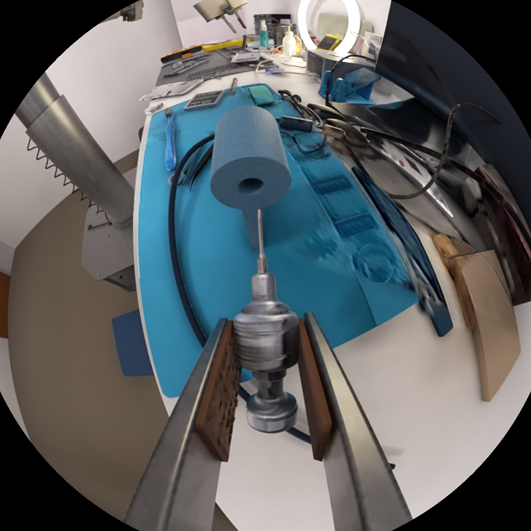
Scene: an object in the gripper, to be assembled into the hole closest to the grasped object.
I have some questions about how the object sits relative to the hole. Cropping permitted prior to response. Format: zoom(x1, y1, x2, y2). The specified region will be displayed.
zoom(170, 150, 320, 300)
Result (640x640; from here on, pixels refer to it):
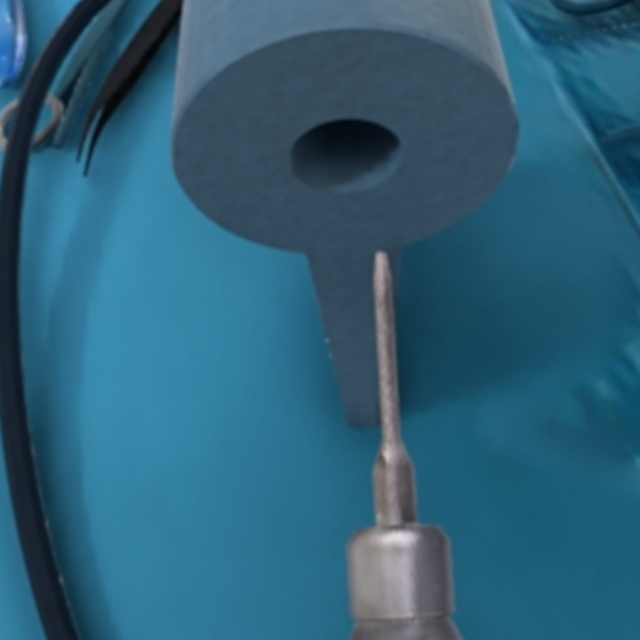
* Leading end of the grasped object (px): [381, 251]
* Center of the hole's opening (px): [345, 157]
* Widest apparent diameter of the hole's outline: 115 px
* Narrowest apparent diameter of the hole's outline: 73 px
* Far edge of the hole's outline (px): [349, 192]
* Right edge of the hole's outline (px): [403, 152]
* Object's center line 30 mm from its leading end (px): [399, 568]
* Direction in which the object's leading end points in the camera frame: [-0.06, -0.99, 0.09]
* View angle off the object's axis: 69°
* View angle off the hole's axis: 48°
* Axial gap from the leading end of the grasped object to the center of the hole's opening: 15 mm
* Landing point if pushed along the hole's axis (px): [369, 135]
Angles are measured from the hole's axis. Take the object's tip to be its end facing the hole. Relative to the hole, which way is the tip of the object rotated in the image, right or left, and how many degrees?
Right, 2 degrees
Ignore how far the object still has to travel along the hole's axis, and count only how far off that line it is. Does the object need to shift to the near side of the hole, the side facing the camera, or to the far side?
far
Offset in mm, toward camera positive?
3 mm
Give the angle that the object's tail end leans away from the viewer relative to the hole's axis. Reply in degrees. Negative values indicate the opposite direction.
14
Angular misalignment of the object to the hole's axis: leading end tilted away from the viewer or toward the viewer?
Toward
